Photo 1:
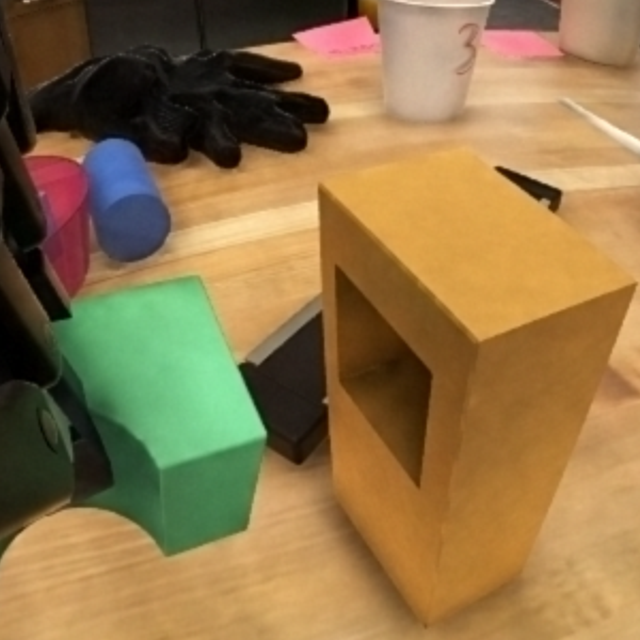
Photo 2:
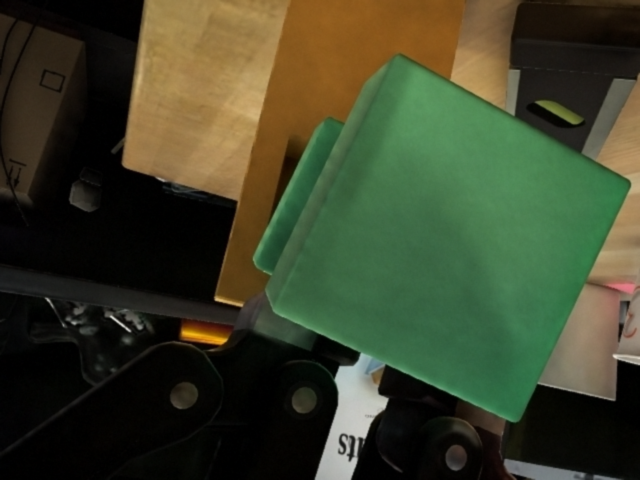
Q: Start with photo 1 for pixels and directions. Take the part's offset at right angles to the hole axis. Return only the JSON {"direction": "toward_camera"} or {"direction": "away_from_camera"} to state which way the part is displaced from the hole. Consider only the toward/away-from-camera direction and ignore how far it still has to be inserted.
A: {"direction": "toward_camera"}
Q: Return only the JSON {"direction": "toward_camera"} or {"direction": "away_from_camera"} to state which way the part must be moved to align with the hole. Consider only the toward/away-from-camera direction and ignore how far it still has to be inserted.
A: {"direction": "away_from_camera"}
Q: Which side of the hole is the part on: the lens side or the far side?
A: the lens side
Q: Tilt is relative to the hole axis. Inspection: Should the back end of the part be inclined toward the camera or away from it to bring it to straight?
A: The back end should be inclined 6.6° away from the camera.
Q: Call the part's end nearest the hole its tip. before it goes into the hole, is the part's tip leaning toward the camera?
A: no
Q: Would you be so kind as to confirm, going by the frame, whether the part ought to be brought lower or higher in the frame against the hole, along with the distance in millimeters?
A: Lower, 7 mm
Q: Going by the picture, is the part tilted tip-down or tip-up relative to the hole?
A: tip-down
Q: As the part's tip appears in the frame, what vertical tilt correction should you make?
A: Tip tilted up
